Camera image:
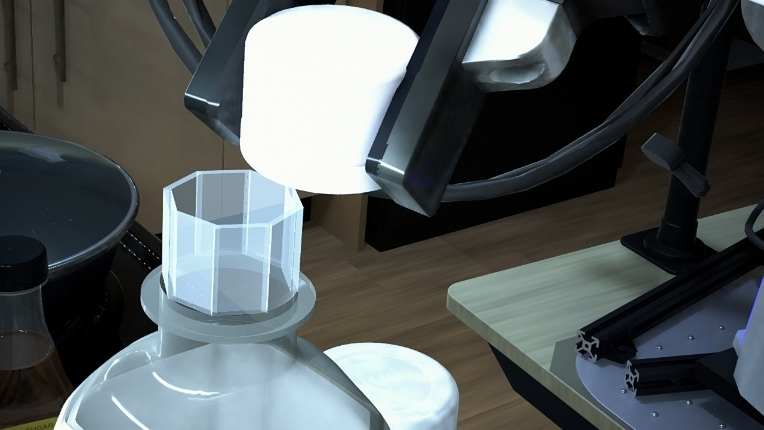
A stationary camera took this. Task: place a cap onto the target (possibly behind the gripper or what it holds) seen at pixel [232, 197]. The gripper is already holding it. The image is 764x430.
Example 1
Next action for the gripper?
Tilt the cap's top 6° farther from the camera, pivoting on its bottom. Shift the cap 17 mm left and 9 mm farther from the camera. Then guide it straight on.
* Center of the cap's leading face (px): (330,148)
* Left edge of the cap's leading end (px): (240,144)
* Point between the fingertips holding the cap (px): (306,163)
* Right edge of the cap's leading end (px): (420,152)
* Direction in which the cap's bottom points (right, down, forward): [-0.08, 0.84, 0.53]
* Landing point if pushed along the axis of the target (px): (325,222)
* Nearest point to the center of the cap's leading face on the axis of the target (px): (235,124)
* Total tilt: 6°
